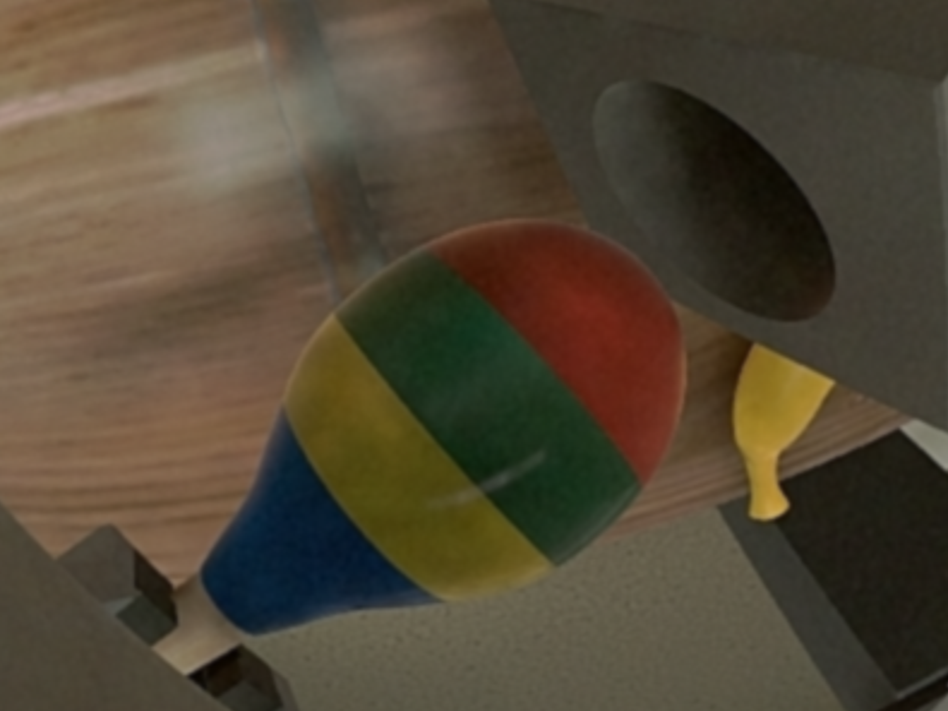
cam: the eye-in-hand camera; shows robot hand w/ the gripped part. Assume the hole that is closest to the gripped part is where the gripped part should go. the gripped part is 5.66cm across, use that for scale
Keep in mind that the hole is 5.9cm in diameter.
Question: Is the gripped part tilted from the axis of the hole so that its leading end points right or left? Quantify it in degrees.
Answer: right, 1°
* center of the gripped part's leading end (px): (642, 270)
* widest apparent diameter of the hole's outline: 308 px
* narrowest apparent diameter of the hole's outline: 147 px
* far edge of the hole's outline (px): (661, 252)
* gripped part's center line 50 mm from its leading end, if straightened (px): (424, 465)

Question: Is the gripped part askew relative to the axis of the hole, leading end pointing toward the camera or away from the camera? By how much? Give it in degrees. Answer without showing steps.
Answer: toward, 5°

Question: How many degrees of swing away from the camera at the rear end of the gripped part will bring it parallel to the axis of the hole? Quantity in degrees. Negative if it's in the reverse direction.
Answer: -5

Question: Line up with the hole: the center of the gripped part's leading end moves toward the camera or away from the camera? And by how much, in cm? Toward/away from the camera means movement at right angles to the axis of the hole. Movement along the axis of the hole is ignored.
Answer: away, 0.37 cm
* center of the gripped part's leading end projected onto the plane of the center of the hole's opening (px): (711, 203)
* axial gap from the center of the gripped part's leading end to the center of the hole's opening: 1.89 cm
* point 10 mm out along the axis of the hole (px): (670, 243)
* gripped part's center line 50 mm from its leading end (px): (420, 460)
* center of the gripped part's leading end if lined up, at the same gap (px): (637, 275)
